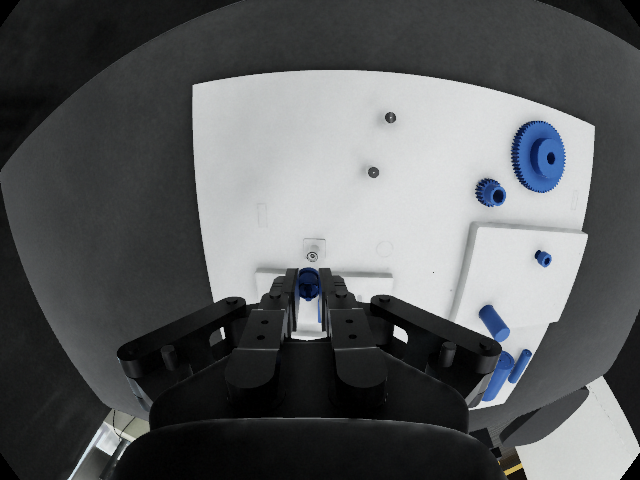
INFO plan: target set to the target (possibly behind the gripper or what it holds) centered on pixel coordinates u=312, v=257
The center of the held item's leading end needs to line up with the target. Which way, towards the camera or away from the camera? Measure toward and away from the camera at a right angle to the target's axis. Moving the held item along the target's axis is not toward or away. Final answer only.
Away
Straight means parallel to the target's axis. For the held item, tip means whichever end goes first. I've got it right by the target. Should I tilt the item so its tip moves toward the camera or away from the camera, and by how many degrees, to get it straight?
Tip away from the camera, 6°
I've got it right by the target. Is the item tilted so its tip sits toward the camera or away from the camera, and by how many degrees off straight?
Tip toward the camera, 6°
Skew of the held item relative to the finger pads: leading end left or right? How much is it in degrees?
0°
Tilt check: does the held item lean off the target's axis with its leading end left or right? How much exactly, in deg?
8° left
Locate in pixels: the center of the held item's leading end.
(308, 276)
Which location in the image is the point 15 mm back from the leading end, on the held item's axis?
(308, 291)
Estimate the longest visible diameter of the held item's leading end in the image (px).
23
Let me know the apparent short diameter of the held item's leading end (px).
18
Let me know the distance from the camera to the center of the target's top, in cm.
19.9 cm
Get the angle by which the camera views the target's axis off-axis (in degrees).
25
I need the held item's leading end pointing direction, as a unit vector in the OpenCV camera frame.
[-0.03, -0.47, 0.88]
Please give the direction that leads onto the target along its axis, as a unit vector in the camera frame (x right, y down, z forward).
[0.08, -0.34, 0.94]
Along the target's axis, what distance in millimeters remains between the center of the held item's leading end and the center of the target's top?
36.0 mm
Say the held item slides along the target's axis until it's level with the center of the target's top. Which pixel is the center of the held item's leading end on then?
(314, 253)
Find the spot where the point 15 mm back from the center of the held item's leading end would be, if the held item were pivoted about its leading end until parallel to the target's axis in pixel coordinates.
(305, 288)
